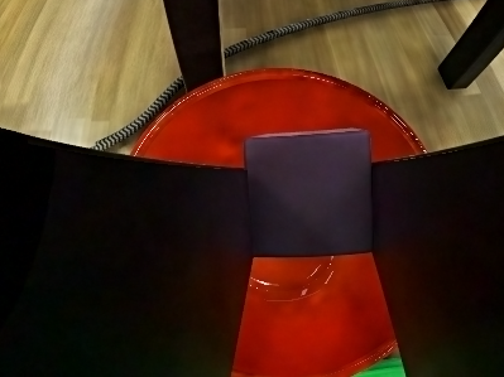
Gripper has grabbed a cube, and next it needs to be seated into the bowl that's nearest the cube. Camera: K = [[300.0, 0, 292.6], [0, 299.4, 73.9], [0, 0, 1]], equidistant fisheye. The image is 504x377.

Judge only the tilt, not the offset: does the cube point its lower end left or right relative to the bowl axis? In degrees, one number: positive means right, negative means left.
11
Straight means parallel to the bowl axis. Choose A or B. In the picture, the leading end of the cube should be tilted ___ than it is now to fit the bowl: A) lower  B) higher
A
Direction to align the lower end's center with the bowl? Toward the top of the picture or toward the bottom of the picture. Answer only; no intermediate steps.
down
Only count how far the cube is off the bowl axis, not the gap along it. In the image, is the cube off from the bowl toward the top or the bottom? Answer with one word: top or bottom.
top
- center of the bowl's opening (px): [290, 217]
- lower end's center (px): [312, 177]
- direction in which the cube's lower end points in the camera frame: [0.09, 0.16, 0.98]
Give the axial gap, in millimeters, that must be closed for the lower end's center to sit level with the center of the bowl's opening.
Unclear when looking along the axis: about 3 to 14 mm. A look from the side would settle it.
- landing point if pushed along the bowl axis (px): [306, 185]
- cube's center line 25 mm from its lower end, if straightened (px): [334, 143]
